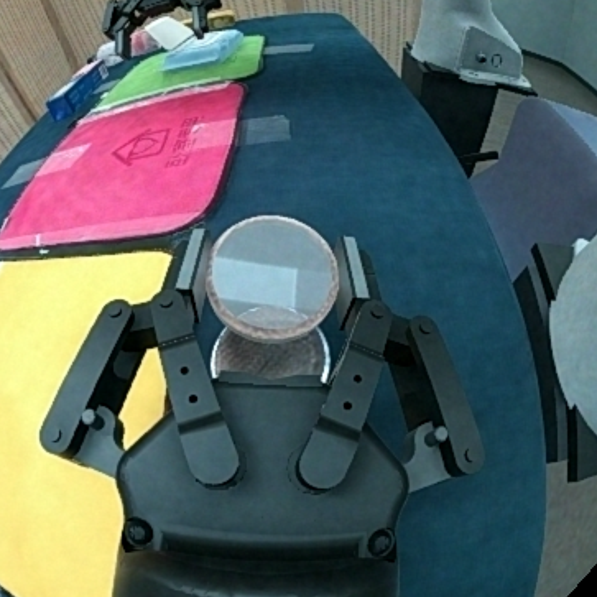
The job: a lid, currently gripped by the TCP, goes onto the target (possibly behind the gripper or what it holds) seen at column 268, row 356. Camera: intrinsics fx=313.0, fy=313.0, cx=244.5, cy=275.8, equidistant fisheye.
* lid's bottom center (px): (271, 279)
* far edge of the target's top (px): (256, 308)
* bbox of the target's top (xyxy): [213, 306, 326, 413]
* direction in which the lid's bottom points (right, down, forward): [0.02, 0.41, 0.91]
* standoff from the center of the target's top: 18 mm
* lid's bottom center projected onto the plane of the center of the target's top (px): (275, 298)
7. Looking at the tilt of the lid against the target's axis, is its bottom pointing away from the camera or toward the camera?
away
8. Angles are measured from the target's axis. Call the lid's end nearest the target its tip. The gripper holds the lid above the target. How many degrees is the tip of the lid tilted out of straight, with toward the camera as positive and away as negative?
-10.8°
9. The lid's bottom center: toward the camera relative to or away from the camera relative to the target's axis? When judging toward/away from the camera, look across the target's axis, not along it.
away
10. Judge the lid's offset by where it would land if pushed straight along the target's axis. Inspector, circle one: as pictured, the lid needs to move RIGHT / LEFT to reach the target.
Left
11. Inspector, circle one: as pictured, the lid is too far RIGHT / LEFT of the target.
Right
